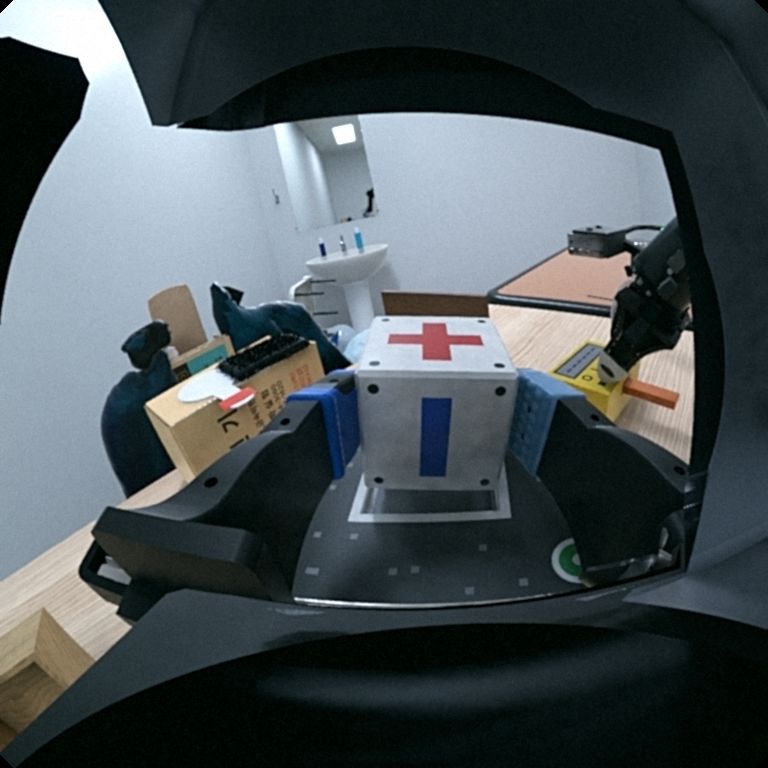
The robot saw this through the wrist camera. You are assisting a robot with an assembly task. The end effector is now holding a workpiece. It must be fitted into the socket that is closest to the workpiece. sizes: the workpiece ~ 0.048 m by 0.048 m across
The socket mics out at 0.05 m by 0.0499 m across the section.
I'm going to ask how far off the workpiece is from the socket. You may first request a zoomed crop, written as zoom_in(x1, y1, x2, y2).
zoom_in(300, 290, 590, 580)
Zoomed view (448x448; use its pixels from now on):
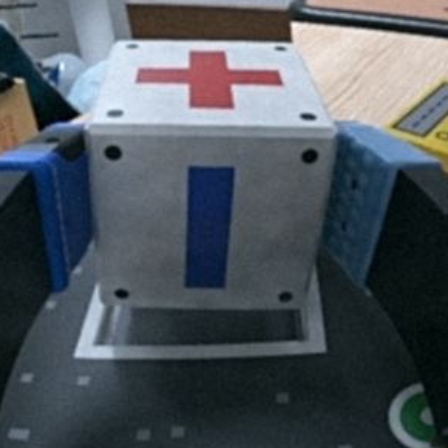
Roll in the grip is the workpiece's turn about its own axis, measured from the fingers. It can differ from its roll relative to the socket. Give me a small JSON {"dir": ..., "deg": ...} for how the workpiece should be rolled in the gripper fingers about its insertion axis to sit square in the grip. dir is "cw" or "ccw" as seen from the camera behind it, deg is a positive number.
{"dir": "ccw", "deg": 3}
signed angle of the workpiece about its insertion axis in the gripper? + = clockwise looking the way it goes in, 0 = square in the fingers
+3°
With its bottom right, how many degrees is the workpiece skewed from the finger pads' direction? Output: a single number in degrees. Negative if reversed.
0
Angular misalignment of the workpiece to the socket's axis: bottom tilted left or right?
left
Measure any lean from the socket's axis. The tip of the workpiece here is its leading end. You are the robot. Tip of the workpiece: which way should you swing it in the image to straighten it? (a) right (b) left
a
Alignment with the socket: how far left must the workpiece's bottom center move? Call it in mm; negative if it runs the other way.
+0.4
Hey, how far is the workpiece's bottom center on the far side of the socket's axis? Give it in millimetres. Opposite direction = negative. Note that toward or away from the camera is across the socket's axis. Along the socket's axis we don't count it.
+4.1
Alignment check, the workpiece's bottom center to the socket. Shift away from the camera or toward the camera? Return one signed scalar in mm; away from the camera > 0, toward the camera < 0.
-4.1
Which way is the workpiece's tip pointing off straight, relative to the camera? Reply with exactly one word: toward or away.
away
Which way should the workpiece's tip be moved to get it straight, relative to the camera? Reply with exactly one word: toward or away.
toward
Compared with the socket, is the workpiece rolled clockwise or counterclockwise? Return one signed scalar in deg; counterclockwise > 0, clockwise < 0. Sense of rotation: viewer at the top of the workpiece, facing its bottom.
+4
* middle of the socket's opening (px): [204, 273]
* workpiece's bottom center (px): [202, 246]
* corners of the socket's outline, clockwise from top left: [128, 222], [293, 211], [306, 339], [93, 345]
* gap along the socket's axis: 6.0 mm
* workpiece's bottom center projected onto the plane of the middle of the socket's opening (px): [204, 263]
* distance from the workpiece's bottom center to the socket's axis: 4.1 mm
